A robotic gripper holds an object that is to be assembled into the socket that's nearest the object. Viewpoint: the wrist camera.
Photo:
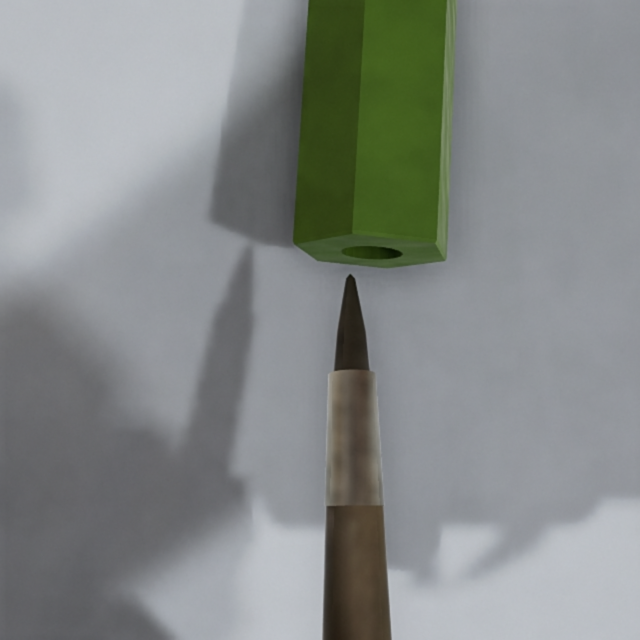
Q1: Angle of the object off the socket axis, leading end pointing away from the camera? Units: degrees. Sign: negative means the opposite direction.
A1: 9.0

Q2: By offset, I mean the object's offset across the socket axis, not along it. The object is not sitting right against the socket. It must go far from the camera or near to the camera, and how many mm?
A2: Far from the camera, by 3.5 mm.

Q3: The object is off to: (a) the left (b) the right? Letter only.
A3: a

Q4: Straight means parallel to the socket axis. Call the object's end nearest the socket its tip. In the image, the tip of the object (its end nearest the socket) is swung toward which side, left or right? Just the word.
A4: left

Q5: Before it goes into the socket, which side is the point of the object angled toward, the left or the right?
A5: It's angled toward the left.
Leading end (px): (350, 273)
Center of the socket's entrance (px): (371, 253)
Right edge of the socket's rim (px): (402, 254)
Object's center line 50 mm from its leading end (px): (356, 600)
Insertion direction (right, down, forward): [0.06, -0.99, 0.11]
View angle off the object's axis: 70.5 deg
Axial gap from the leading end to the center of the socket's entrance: 4.3 mm
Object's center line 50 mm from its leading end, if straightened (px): (332, 589)
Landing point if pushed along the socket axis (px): (351, 247)
